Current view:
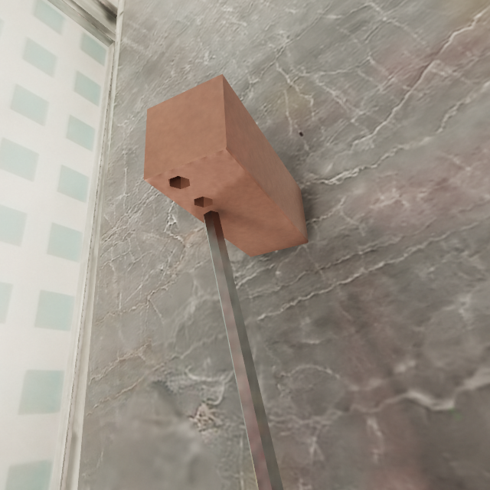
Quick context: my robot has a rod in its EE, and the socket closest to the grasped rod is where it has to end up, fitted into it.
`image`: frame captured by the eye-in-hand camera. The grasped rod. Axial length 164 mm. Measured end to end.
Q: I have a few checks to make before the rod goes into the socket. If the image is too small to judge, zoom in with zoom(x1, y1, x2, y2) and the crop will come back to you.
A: zoom(160, 160, 290, 290)
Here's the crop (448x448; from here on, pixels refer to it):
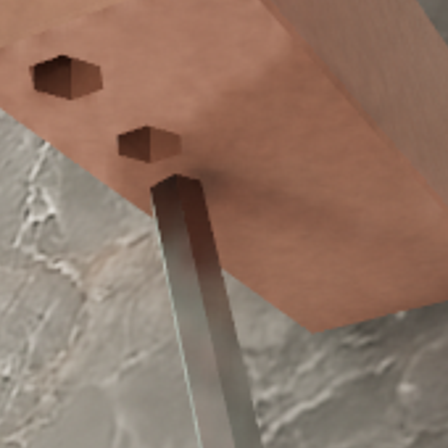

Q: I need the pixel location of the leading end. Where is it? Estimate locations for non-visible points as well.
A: (176, 194)

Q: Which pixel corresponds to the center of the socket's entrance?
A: (149, 144)

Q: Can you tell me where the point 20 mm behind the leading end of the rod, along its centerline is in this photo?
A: (215, 374)

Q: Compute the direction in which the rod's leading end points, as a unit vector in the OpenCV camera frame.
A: [-0.21, -0.76, 0.61]

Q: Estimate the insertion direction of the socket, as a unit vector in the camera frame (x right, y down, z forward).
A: [-0.07, -0.91, 0.40]

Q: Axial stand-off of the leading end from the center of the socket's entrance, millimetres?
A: 3 mm

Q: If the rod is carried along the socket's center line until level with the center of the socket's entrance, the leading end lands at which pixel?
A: (175, 164)

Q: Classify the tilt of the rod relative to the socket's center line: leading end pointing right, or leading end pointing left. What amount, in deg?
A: Left, 7 deg

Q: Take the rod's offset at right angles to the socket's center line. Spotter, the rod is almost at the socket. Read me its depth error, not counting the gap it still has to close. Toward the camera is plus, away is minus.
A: -3 mm

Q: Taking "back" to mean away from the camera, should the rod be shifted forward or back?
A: forward

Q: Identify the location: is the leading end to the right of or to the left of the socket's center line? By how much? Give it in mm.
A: Right, 2 mm

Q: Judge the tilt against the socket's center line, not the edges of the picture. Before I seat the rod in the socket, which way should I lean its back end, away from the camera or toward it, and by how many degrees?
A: Away from the camera, by 15 degrees.

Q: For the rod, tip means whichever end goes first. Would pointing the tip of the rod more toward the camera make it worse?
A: No
